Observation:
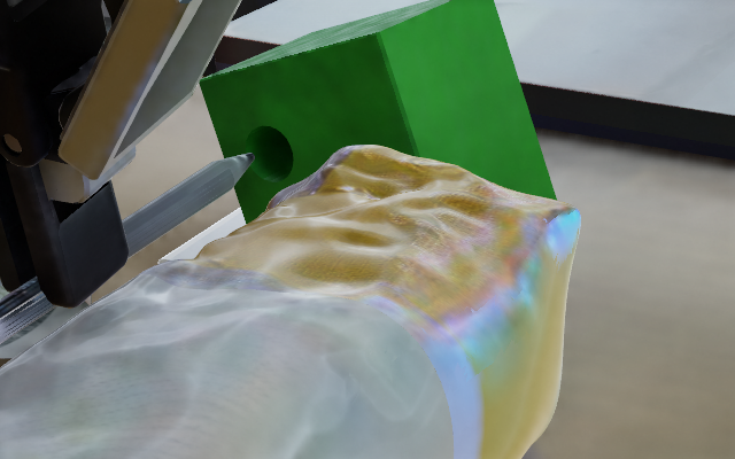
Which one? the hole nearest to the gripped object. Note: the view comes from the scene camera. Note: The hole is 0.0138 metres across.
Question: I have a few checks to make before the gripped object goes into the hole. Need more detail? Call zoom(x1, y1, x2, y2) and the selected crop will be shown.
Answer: zoom(160, 80, 340, 260)
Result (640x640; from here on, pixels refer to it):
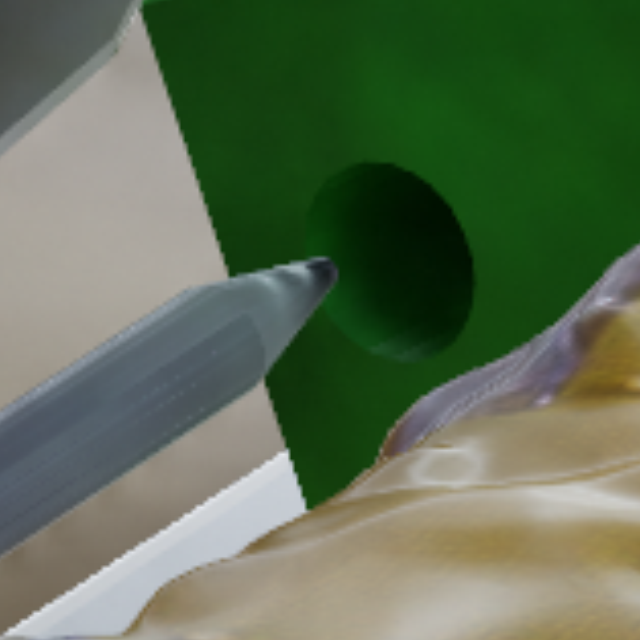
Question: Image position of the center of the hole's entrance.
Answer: (388, 261)
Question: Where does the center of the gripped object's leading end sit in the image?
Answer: (325, 270)
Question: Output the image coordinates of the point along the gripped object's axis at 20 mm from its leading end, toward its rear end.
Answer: (140, 394)
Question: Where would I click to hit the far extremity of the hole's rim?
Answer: (316, 295)
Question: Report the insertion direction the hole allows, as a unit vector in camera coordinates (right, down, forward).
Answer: [0.56, -0.30, 0.77]
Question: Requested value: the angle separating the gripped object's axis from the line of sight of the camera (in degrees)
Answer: 44.5
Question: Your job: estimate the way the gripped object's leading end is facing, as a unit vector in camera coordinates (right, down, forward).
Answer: [0.55, -0.41, 0.73]
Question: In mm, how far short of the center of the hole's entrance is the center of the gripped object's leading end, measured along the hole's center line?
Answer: 7.3 mm
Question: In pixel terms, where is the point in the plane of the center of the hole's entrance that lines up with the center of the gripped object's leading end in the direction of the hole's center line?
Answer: (392, 238)
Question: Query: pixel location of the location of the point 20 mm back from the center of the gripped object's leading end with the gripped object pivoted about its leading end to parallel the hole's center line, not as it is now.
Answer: (136, 359)
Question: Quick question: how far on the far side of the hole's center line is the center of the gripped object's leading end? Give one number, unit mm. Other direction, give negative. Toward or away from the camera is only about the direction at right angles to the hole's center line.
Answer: -1.1
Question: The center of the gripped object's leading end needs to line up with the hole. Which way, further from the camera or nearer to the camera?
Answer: Further
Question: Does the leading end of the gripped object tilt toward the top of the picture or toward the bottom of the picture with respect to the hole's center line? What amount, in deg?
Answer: 6.0 deg up
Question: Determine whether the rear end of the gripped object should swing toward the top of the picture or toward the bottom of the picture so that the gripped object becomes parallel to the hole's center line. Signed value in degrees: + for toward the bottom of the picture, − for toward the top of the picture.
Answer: -6.0
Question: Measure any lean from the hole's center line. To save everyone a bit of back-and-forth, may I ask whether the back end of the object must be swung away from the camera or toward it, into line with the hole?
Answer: Toward
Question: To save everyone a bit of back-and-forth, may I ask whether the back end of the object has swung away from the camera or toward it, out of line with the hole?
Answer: Away
